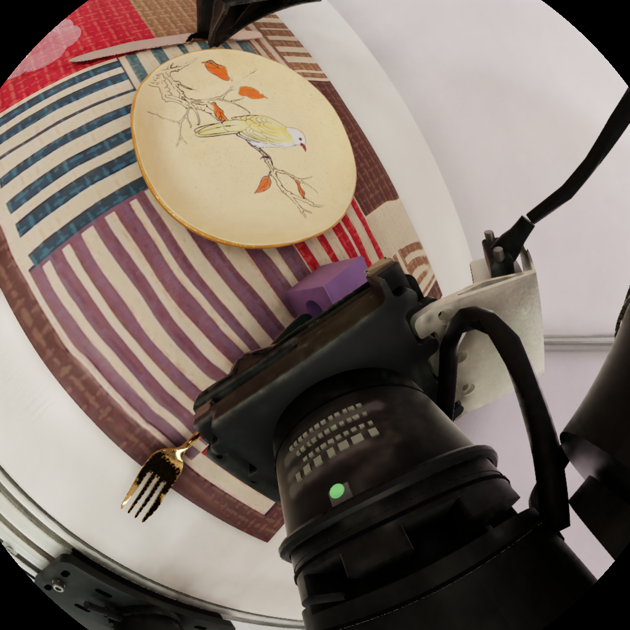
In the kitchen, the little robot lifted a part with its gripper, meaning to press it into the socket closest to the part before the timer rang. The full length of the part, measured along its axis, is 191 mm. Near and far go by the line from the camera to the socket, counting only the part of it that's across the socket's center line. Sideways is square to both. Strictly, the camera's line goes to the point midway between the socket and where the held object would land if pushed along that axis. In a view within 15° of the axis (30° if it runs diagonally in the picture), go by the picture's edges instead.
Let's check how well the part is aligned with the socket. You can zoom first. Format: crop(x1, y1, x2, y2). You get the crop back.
crop(270, 270, 370, 370)
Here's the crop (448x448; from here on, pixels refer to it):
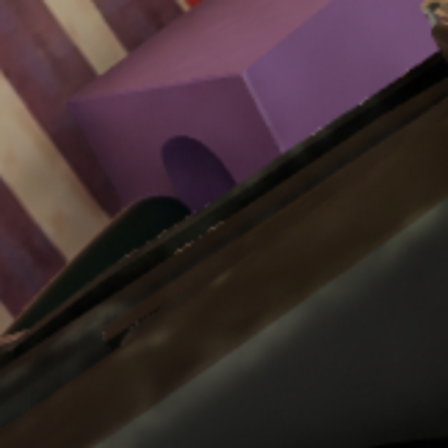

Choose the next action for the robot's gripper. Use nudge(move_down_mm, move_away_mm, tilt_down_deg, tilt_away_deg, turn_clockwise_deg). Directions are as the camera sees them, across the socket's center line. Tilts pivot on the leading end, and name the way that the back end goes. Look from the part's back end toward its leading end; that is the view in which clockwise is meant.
nudge(-0.2, -6.7, -5, -3, 0)
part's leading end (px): (186, 210)
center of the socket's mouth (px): (207, 190)
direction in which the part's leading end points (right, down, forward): [0.61, -0.64, 0.46]
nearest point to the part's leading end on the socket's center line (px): (200, 195)
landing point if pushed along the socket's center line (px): (192, 204)
